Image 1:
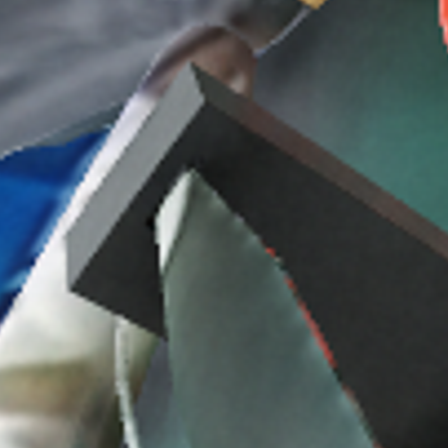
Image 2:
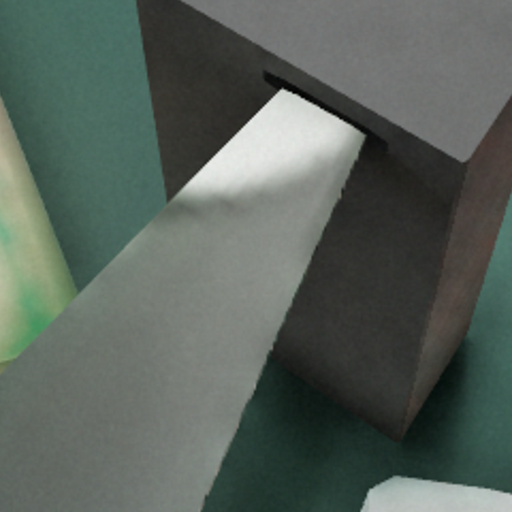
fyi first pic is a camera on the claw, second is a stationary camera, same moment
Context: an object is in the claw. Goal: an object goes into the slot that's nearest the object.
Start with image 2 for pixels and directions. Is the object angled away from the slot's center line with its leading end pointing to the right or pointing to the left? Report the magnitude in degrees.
4 deg left

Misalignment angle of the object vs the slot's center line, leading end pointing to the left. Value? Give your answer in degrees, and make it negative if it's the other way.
4
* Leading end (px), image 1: (176, 194)
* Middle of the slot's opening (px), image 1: (176, 194)
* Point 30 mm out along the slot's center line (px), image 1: (208, 310)
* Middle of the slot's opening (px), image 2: (324, 111)
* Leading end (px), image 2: (323, 112)
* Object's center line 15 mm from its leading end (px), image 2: (229, 263)
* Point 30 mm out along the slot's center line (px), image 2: (101, 410)
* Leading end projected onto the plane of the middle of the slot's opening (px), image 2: (323, 112)
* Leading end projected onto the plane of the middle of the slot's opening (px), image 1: (176, 194)
